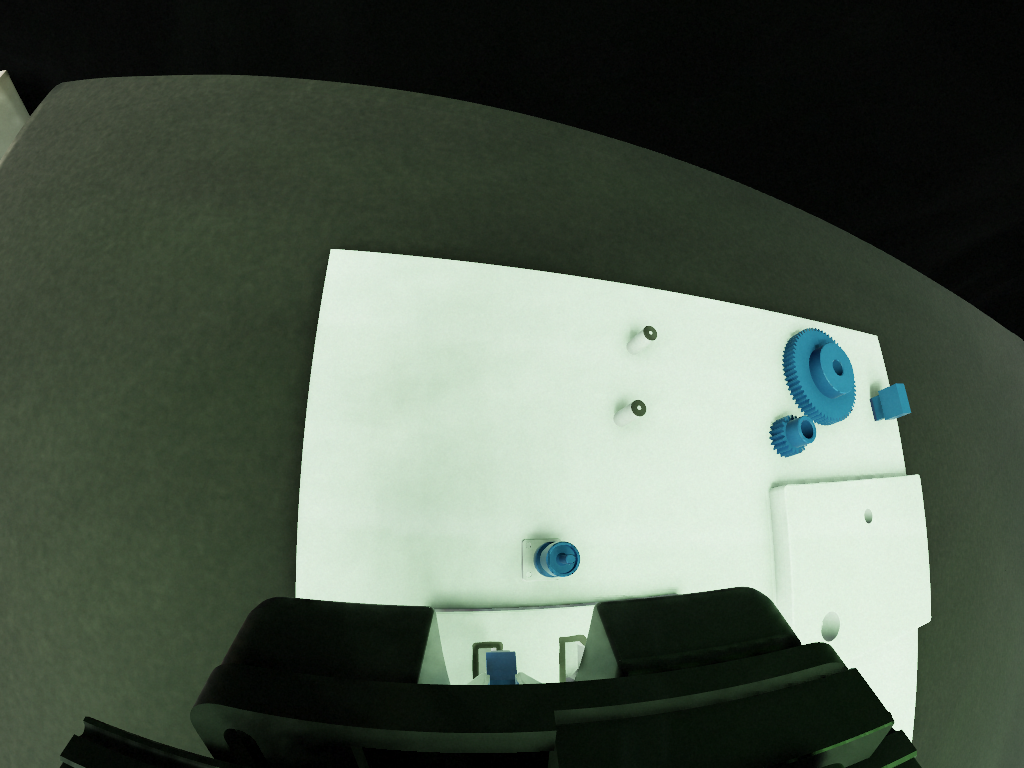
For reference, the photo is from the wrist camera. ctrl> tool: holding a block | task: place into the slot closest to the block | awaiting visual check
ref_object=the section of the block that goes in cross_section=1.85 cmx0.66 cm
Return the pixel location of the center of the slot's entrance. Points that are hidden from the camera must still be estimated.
(488, 671)
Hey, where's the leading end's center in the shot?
(501, 675)
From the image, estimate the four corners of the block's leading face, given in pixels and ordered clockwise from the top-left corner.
(490, 650), (509, 650), (511, 699), (492, 700)
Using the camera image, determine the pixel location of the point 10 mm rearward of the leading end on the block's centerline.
(501, 682)
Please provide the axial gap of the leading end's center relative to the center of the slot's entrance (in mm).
24 mm
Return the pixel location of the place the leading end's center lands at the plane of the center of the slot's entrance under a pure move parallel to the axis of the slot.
(486, 662)
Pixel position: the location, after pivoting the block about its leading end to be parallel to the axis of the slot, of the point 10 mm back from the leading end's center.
(508, 681)
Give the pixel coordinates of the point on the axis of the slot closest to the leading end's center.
(502, 685)
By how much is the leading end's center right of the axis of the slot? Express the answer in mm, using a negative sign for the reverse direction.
-1
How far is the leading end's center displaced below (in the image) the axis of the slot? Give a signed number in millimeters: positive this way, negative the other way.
-4
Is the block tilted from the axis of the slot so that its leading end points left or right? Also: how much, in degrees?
right, 12°
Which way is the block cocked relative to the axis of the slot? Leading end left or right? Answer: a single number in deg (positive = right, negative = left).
+12
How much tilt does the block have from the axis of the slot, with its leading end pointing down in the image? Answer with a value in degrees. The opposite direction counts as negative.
0
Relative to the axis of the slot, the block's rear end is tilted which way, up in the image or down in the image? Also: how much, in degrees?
0°
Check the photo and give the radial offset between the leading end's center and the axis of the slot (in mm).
4 mm
